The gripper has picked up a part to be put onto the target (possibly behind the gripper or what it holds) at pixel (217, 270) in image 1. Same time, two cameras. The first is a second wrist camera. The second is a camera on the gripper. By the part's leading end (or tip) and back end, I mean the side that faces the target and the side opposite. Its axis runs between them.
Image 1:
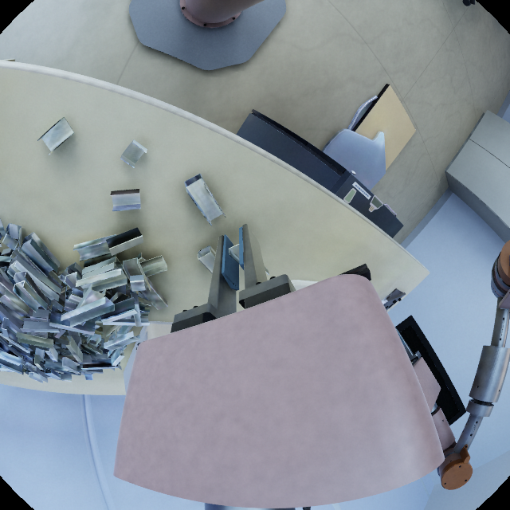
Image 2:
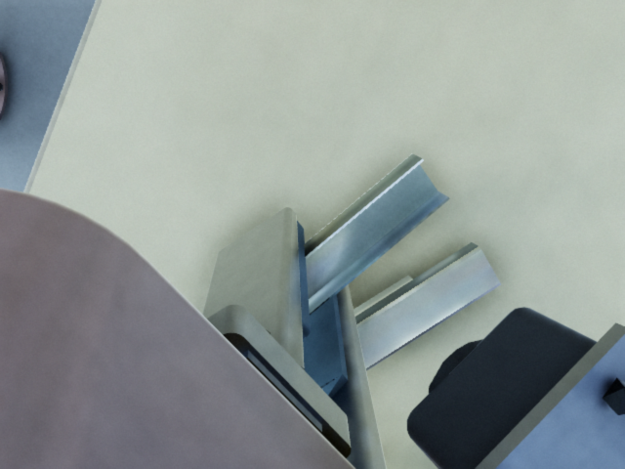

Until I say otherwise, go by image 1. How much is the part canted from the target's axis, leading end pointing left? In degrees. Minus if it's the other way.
-11
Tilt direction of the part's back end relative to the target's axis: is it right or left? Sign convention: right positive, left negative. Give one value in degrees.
-11
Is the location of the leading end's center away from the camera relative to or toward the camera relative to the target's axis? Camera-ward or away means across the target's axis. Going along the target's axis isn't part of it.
toward
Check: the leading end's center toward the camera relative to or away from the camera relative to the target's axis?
toward
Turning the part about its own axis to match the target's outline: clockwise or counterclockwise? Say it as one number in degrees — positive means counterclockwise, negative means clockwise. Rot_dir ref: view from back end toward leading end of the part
-7
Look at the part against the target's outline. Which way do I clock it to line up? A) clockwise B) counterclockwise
A
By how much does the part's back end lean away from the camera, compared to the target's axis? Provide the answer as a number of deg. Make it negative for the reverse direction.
5
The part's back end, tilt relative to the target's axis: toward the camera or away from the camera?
away
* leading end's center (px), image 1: [249, 259]
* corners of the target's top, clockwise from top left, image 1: [197, 259], [211, 252], [234, 279], [223, 285]
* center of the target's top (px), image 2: [413, 315]
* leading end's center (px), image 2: [343, 240]
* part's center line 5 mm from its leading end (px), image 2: [350, 247]
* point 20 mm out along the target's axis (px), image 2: [437, 341]
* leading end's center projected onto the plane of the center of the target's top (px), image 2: [335, 232]
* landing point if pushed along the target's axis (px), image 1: [245, 250]
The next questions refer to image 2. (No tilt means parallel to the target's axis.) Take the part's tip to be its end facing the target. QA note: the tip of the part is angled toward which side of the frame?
Left
